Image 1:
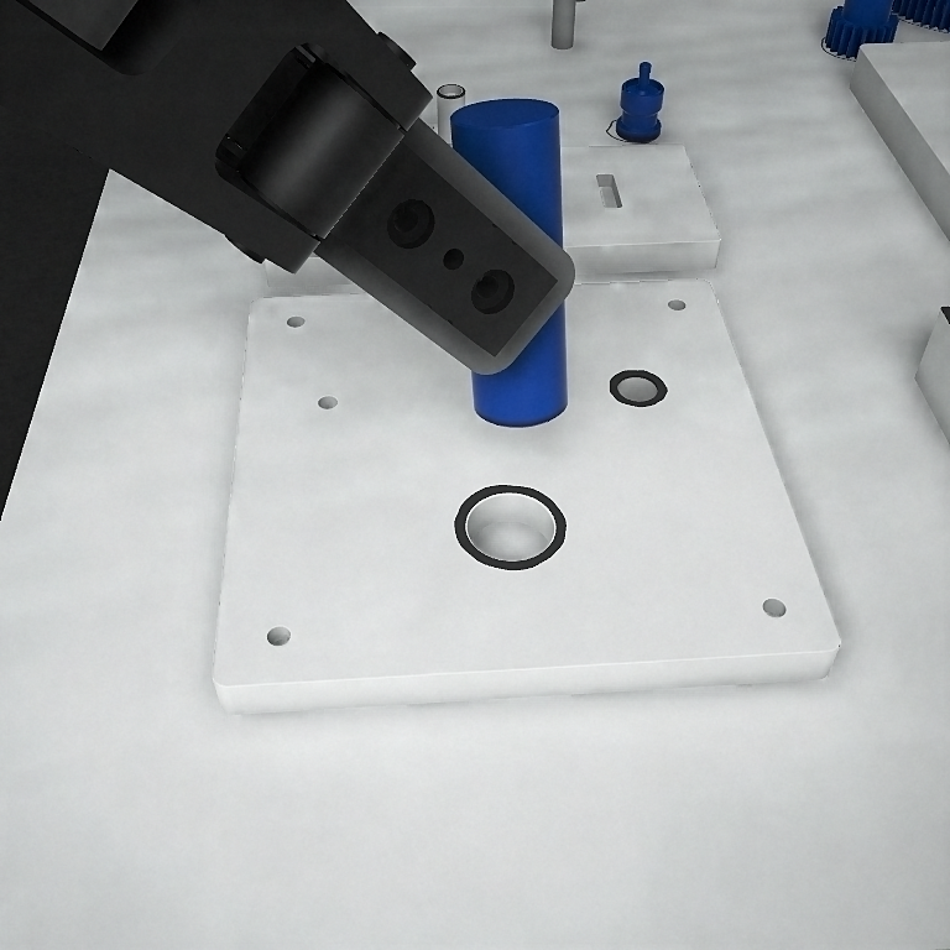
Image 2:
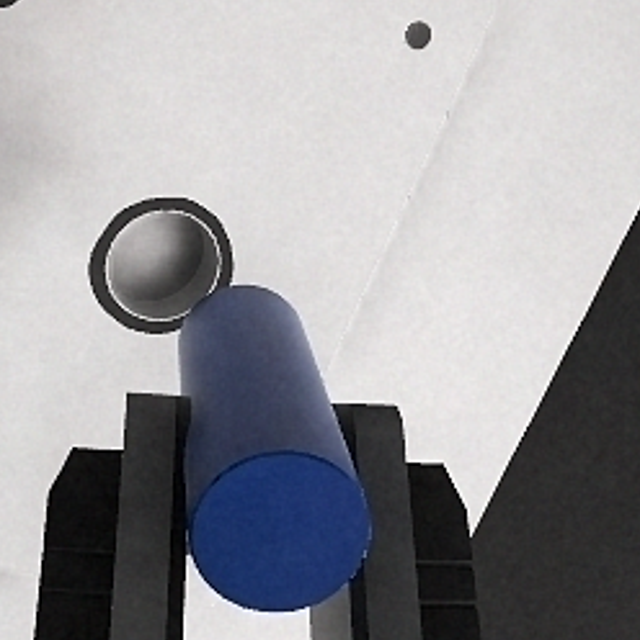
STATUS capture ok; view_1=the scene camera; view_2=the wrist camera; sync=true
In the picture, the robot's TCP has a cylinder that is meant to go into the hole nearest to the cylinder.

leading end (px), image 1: (520, 405)
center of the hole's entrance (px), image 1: (510, 526)
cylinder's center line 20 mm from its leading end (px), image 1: (514, 296)
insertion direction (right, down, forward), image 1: [0.00, 0.70, 0.72]
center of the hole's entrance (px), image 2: (163, 266)
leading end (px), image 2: (241, 344)
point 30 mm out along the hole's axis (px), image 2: (221, 338)
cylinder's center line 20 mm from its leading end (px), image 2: (254, 406)
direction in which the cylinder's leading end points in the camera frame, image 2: [-0.07, -0.33, 0.94]
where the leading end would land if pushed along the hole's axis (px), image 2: (175, 264)
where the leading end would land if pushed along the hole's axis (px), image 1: (515, 532)
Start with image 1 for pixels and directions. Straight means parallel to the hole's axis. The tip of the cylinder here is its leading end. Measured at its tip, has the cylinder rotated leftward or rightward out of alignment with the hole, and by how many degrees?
Rightward, 5°
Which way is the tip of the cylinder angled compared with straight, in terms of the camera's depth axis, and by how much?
Toward the camera, 13°
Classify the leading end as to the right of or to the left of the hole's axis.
right
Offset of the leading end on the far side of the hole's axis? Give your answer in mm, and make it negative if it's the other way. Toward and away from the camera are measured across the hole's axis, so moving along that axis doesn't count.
-1.6
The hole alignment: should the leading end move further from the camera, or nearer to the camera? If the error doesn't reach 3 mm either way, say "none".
none
